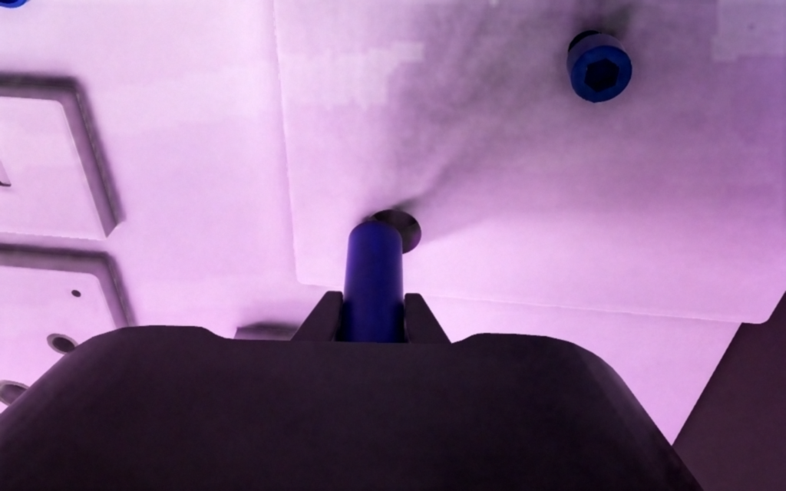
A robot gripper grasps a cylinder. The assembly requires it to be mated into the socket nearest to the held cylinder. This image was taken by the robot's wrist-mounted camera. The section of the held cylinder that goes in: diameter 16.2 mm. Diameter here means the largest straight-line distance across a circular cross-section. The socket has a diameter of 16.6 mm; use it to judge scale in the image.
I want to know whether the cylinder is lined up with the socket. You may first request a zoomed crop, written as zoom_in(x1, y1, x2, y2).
zoom_in(250, 180, 460, 390)
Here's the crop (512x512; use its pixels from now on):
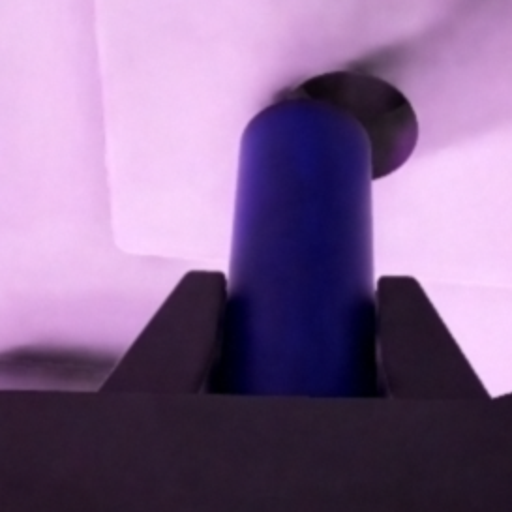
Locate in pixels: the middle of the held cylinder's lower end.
(305, 149)
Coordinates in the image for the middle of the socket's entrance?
(349, 128)
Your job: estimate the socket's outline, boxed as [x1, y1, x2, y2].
[281, 72, 417, 182]
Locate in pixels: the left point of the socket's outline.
(280, 117)
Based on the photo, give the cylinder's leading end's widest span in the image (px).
132 px
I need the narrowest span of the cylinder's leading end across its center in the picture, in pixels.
103 px
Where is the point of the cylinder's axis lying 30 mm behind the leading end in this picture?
(297, 322)
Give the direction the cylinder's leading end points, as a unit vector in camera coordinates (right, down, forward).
[0.01, -0.62, 0.79]
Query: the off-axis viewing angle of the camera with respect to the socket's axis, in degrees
37.4°
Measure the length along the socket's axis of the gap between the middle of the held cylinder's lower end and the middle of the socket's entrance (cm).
0.2 cm
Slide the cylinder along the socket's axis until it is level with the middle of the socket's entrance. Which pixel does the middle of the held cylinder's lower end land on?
(307, 138)
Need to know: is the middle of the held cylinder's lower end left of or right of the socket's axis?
left
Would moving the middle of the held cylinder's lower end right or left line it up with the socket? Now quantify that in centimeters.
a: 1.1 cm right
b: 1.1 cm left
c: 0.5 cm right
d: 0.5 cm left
c
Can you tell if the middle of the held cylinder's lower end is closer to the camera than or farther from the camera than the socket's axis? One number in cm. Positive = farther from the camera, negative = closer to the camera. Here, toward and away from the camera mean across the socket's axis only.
0.3
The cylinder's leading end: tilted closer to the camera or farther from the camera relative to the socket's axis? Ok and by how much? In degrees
farther, 0.8°
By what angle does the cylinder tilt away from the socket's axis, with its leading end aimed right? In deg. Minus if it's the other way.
-4.8
